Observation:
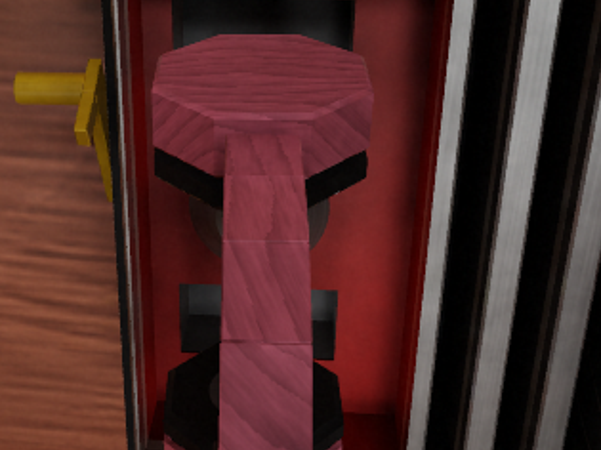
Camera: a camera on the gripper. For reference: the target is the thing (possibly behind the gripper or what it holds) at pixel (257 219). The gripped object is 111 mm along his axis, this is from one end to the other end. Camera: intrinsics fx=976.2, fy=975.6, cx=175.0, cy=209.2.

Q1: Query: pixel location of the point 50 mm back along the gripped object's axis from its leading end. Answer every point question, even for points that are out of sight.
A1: (257, 362)

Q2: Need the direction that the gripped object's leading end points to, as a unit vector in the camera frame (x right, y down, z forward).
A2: [0.06, -0.51, 0.86]

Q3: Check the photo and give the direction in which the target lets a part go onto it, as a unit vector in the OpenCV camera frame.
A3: [0.13, -0.45, 0.89]

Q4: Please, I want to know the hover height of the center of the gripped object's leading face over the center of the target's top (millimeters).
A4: 12.3 mm

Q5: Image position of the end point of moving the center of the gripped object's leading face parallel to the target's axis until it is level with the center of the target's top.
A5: (257, 214)

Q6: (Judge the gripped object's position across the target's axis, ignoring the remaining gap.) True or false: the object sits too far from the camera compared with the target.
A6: False

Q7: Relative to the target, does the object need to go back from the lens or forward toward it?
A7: Back from the lens, 1.7 mm.

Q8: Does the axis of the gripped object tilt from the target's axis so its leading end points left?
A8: yes

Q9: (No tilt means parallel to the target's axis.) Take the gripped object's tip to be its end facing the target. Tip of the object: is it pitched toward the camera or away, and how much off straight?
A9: Toward, 3°

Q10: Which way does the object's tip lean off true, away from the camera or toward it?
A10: Toward
